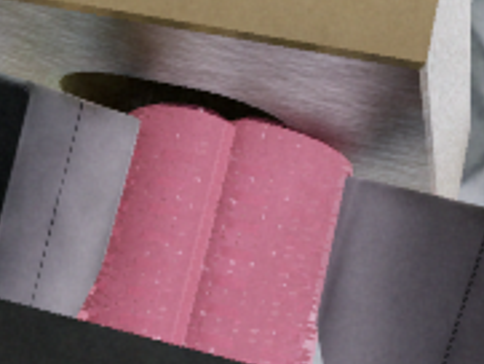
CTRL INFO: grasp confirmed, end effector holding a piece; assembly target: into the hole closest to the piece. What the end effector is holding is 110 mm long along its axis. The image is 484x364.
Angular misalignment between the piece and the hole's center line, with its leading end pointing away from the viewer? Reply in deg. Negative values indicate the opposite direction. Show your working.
If it were straight, the piece would be seen about 77° from end-on
It's seen about 76° from end-on
Its back end leans 77 - 76 = 1° toward the viewer, so its leading end points away from the viewer
Final answer: +1
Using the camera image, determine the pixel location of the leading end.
[241, 138]
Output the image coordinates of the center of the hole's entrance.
[178, 114]
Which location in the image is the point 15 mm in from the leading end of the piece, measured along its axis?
[211, 260]
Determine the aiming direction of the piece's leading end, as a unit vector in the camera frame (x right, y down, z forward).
[0.24, -0.90, 0.36]
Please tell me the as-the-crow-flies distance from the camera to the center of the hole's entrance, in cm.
16.4 cm
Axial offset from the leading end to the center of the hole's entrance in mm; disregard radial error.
0.5 mm
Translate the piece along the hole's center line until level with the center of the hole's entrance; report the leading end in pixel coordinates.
[242, 133]
